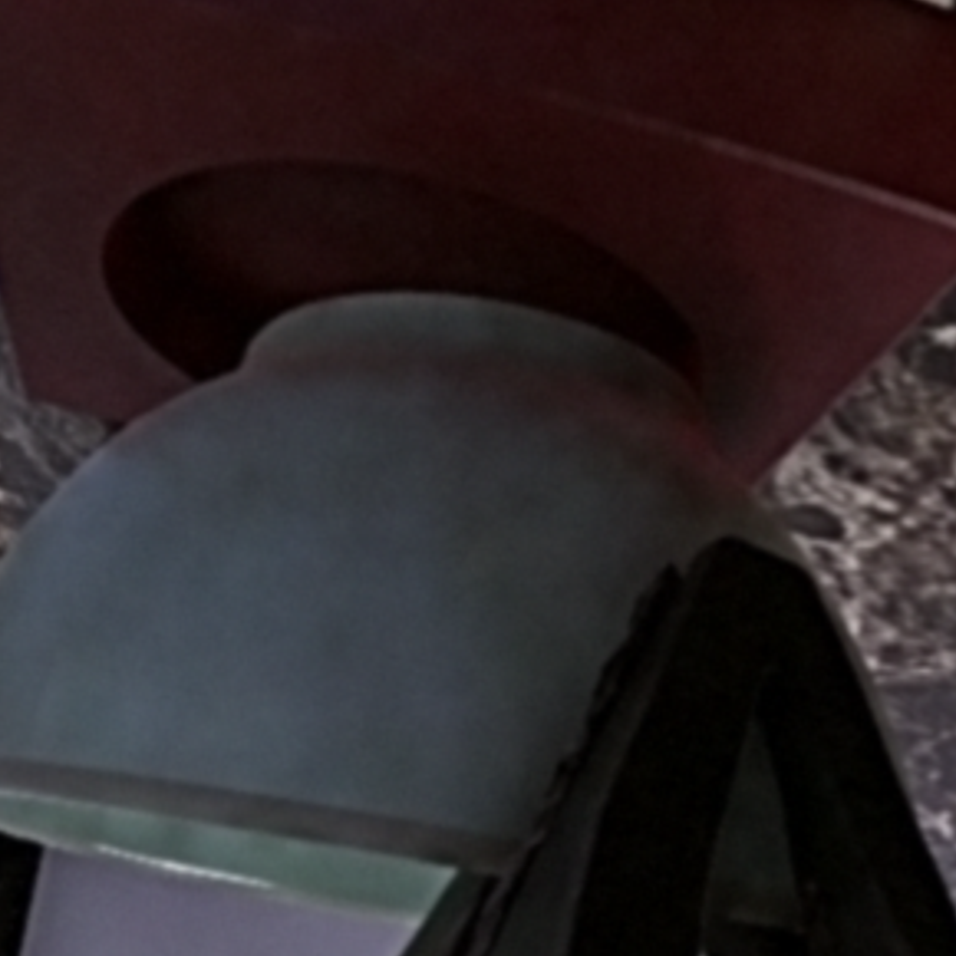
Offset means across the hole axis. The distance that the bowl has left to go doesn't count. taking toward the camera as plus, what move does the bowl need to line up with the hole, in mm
+3.9 mm
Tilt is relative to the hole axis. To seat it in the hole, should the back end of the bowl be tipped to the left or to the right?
left
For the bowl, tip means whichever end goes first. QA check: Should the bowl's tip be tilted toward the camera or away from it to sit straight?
The tip should be tilted 3° away from the camera.
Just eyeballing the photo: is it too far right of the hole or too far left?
It's too far right.
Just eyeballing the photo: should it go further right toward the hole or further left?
It should go further left.
